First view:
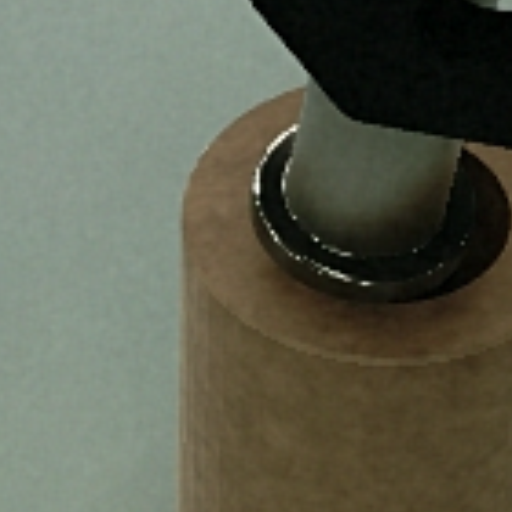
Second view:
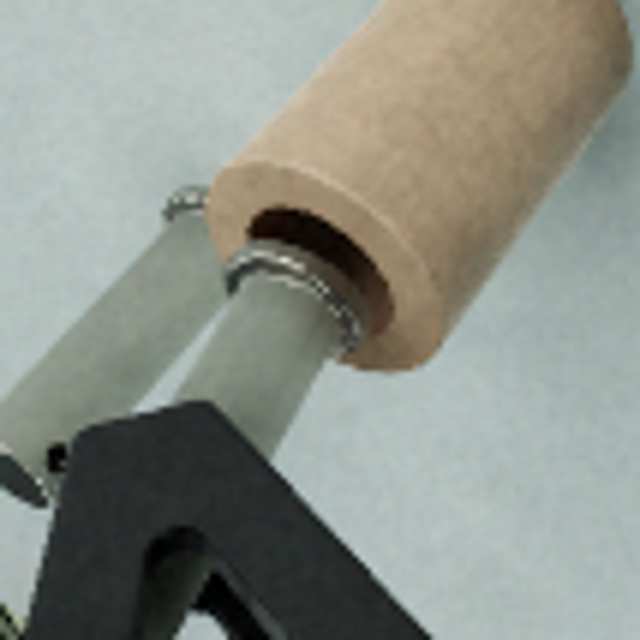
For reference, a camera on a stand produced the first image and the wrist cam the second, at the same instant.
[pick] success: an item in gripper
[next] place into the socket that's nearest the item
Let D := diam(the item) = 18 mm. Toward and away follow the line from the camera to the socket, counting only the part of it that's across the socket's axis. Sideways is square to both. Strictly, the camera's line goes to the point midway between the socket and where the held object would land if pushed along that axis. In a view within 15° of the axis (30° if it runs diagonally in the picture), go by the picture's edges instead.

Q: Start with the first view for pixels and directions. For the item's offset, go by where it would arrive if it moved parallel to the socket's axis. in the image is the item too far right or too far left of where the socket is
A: too far left
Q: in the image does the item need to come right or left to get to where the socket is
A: right
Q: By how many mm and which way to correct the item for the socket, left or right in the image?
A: 2 mm right
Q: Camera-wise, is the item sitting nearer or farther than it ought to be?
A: nearer
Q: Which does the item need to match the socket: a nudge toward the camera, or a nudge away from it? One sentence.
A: It needs a nudge away from the camera.
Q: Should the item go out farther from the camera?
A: Yes
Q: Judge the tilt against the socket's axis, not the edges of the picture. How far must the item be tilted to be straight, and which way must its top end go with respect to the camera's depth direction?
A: 5 degrees, top end away from the camera
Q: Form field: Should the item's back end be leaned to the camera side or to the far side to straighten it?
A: The back end should be leaned 5° to the far side.
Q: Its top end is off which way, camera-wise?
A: Toward the camera.
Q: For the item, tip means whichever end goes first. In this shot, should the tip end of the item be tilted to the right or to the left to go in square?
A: It should be tilted to the right.
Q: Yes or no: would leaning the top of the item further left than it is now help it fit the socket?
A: yes
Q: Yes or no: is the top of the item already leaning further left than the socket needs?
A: no
